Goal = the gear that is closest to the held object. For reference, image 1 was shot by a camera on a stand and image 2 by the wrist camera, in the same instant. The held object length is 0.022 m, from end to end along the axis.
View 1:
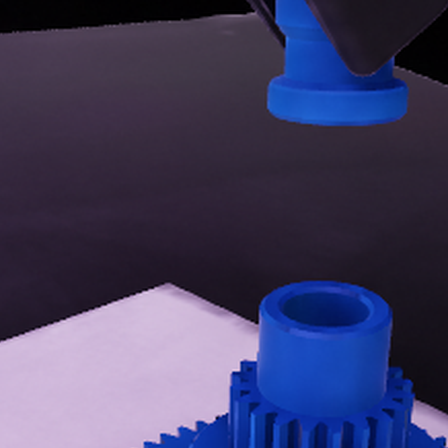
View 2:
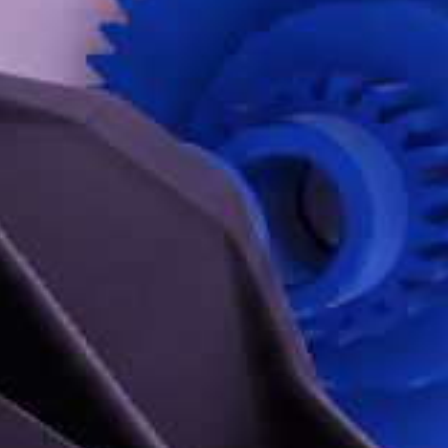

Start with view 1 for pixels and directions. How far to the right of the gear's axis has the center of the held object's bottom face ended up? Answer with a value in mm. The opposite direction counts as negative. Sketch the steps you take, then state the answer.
Leading end at (336, 113), gear at (326, 305)
Gap along the axis ≈ 22.2 mm
Pushed straight on, it lands at (324, 306)
Its miss has a component of 1.4 px left
Scale that way ≈ 8.73 px/mm
Offset = 1.4 / 8.73 = 0.2 mm
Answer: -0.2
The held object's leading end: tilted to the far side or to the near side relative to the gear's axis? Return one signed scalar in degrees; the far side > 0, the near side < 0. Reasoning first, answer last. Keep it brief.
If it were straight, the held object would be seen about 75° from end-on
It's seen about 81° from end-on
Its tail end leans 81 - 75 = 6° to the far side, so its leading end points to the near side
Answer: -6
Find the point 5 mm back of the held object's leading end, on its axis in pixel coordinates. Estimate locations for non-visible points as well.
(339, 64)
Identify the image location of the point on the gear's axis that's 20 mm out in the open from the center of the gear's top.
(336, 134)
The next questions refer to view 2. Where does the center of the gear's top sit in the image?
(275, 219)
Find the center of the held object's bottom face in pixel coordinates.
(174, 247)
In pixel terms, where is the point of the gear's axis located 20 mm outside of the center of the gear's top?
(184, 242)
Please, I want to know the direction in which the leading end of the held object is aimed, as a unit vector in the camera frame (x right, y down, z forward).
[0.43, -0.01, 0.90]
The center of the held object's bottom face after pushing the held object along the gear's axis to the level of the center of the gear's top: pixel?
(276, 221)
